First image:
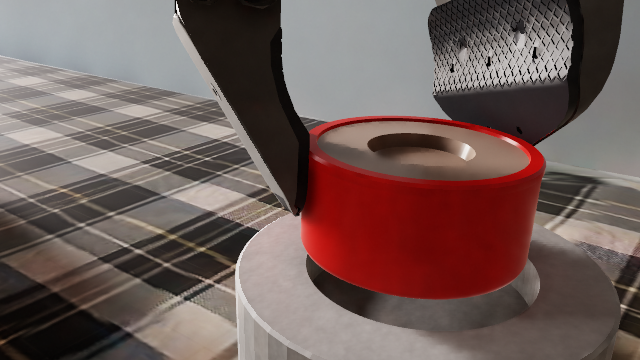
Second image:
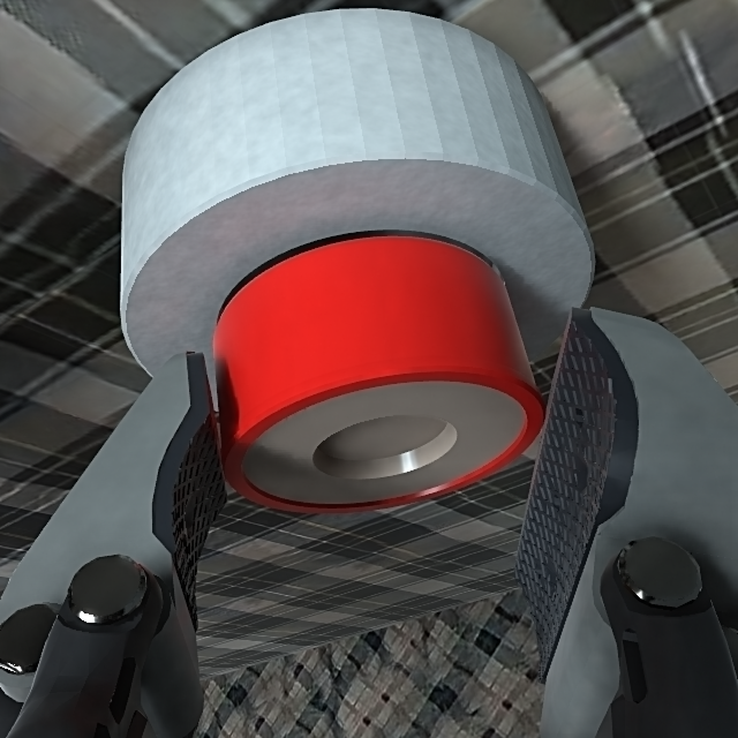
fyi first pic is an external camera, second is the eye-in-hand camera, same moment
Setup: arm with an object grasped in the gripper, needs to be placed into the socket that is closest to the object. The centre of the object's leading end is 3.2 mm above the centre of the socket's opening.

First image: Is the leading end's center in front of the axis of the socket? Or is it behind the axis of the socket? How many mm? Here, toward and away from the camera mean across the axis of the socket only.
behind, 3.1 mm

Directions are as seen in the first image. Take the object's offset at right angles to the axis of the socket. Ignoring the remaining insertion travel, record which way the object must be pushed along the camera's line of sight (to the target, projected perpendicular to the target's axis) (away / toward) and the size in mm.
Toward, 3.1 mm

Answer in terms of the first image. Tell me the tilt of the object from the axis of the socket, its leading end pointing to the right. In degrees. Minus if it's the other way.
-1.4

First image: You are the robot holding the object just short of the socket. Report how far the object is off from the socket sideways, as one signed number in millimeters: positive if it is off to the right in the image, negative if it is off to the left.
-2.5 mm

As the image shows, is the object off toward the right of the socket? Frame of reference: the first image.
No

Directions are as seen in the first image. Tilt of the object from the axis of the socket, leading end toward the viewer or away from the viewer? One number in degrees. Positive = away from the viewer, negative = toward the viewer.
-1.2
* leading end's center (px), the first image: (410, 244)
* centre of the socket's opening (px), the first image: (419, 263)
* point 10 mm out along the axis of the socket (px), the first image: (423, 224)
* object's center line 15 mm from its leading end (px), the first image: (416, 184)
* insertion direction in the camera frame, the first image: [-0.02, 0.93, 0.36]
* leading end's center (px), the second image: (361, 327)
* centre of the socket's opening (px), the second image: (363, 323)
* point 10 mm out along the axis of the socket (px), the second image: (370, 371)
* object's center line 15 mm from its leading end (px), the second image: (376, 401)
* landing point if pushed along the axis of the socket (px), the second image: (359, 312)
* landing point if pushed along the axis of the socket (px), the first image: (409, 256)
